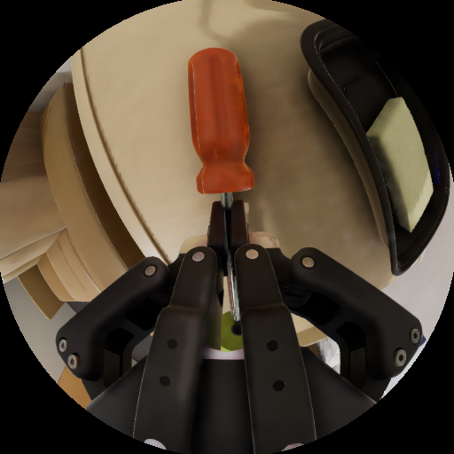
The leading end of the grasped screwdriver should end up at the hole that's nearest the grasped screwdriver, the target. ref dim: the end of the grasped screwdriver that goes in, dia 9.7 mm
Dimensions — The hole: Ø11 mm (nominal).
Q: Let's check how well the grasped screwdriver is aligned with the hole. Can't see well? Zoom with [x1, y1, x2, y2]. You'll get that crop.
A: [190, 270, 290, 370]
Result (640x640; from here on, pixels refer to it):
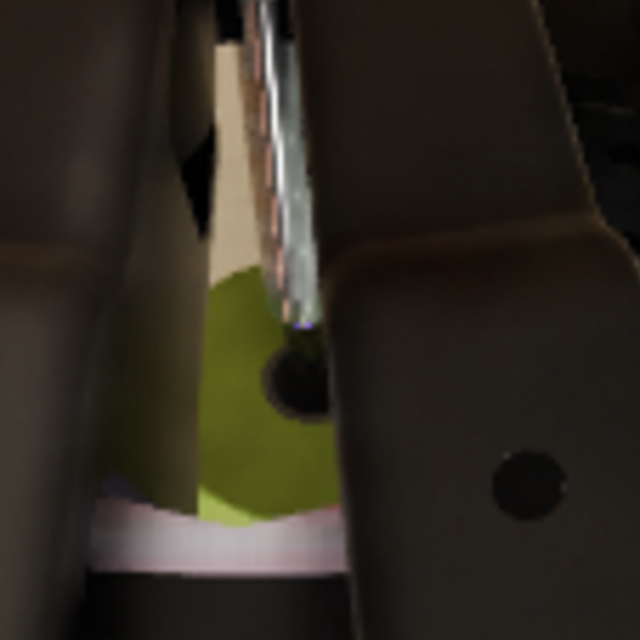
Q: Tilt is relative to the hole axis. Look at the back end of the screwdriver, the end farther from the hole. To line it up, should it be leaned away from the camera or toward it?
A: Toward it
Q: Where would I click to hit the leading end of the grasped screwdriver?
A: (311, 358)
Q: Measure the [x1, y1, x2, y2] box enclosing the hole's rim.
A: [271, 343, 358, 415]
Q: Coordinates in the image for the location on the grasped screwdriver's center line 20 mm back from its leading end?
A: (302, 256)
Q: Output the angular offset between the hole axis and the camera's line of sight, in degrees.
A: 28
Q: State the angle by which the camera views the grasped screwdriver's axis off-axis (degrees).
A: 37
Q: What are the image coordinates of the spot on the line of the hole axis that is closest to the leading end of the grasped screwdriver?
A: (314, 372)
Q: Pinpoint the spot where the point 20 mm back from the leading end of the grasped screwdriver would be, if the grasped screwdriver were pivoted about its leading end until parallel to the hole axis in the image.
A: (307, 275)
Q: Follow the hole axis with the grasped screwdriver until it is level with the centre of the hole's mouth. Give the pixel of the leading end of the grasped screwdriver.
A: (311, 364)
